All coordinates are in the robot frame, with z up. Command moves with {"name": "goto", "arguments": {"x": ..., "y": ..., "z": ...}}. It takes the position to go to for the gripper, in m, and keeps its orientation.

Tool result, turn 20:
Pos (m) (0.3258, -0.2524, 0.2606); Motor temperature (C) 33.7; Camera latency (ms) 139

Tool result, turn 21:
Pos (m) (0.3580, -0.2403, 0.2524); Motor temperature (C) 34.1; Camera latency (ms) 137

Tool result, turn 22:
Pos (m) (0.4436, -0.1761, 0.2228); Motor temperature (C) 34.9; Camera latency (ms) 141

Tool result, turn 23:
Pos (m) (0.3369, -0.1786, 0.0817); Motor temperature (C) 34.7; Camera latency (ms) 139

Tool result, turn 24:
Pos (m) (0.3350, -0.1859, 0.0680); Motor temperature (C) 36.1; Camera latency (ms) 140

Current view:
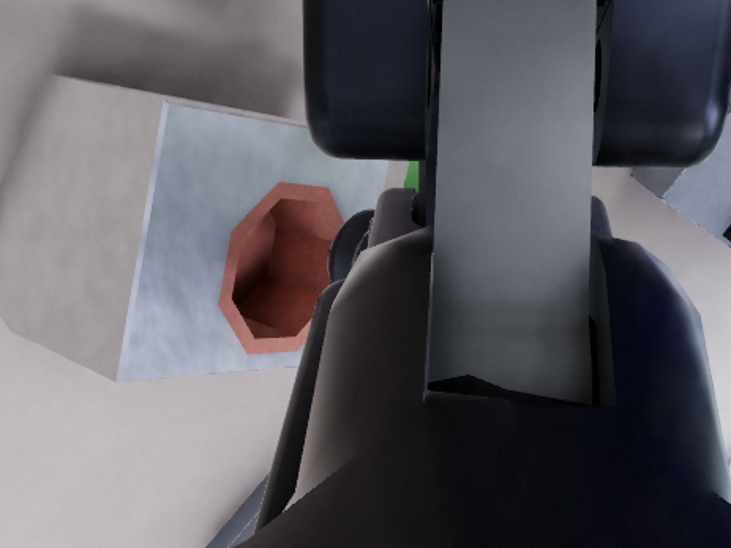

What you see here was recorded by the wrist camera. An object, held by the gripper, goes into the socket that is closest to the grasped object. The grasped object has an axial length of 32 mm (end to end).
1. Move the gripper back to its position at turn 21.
{"name": "goto", "arguments": {"x": 0.3580, "y": -0.2403, "z": 0.2524}}
